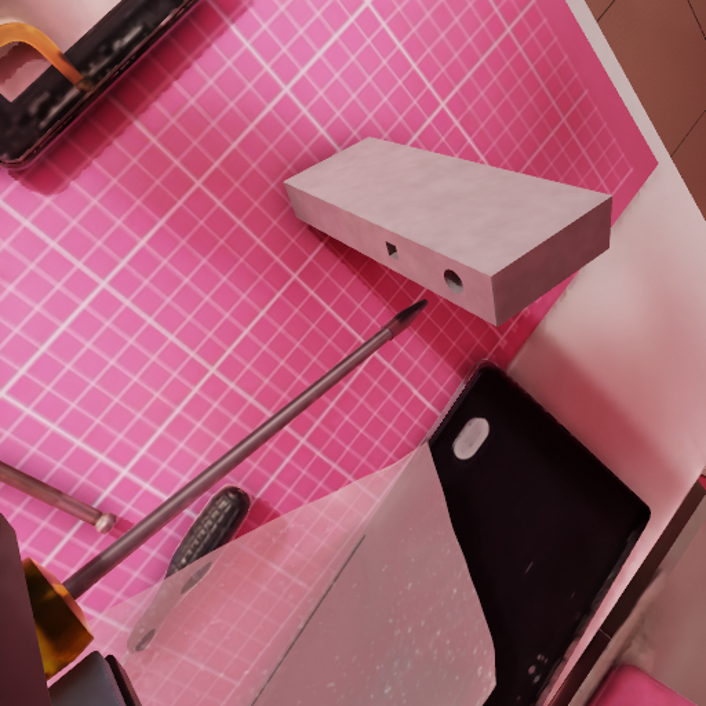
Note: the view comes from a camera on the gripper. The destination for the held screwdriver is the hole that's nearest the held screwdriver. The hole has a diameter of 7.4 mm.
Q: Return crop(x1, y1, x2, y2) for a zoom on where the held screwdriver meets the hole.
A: crop(330, 220, 500, 390)
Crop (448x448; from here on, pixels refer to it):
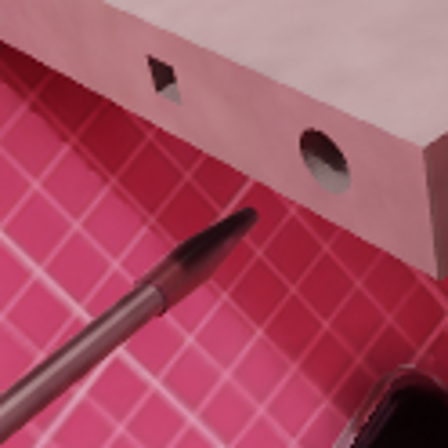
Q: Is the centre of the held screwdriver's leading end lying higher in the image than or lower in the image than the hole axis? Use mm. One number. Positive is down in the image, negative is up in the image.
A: 0.3
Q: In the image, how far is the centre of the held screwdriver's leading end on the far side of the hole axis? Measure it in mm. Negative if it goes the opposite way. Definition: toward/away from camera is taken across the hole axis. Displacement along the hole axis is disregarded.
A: 0.2
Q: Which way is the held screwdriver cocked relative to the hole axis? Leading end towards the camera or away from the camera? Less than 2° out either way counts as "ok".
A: Away
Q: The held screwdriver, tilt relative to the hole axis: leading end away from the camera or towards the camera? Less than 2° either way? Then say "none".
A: Away
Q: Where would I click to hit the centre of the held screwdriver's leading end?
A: (250, 215)
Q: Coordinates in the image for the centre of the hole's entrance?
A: (324, 161)
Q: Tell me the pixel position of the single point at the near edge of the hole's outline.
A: (341, 151)
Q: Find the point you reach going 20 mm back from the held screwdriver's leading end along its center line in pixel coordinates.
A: (126, 317)
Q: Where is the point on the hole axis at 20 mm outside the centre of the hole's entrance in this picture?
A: (167, 265)
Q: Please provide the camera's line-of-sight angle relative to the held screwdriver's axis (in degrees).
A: 45
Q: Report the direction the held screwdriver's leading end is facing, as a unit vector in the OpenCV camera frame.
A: [0.63, -0.51, 0.58]
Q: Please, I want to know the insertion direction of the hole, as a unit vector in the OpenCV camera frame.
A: [0.80, -0.53, 0.27]
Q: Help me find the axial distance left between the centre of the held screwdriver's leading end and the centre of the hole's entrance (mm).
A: 9.8
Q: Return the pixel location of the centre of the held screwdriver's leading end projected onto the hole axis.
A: (249, 211)
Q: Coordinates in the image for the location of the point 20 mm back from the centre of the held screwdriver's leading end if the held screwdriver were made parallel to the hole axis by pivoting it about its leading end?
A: (87, 323)
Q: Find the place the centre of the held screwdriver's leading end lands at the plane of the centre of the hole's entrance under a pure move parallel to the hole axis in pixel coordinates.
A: (325, 165)
